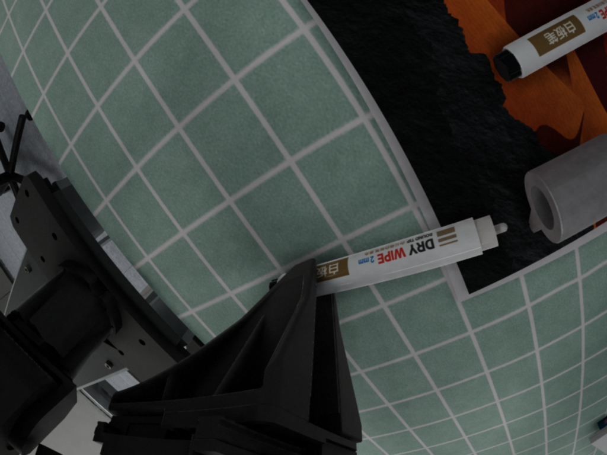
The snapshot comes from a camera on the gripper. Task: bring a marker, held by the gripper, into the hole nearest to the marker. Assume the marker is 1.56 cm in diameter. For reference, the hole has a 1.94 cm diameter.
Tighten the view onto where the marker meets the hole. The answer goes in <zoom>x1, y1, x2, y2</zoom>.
<zoom>340, 110, 600, 370</zoom>
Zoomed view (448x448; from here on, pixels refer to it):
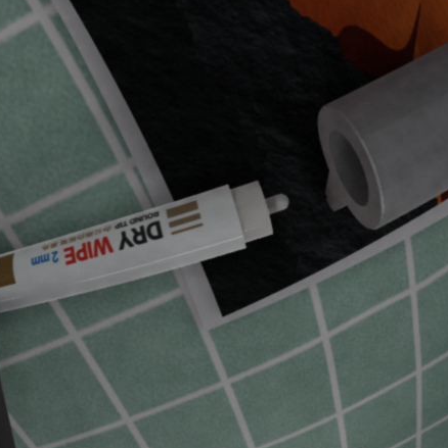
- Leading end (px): (288, 199)
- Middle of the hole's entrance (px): (348, 168)
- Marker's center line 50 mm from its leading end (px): (96, 257)
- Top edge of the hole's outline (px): (331, 130)
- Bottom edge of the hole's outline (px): (364, 206)
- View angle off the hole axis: 71°
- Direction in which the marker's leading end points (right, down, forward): [0.83, -0.29, -0.48]
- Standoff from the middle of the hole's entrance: 17.5 mm
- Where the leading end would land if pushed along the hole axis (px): (348, 169)
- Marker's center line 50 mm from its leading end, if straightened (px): (99, 282)

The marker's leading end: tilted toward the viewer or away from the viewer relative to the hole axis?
Toward

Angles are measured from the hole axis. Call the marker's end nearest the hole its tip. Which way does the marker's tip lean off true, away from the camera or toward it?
Toward

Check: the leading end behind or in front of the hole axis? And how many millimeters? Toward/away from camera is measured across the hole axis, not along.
Behind, 0.1 mm

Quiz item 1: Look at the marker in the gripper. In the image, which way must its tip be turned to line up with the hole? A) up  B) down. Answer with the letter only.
A

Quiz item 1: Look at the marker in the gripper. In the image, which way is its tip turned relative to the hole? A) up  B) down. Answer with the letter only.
B
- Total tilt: 9°
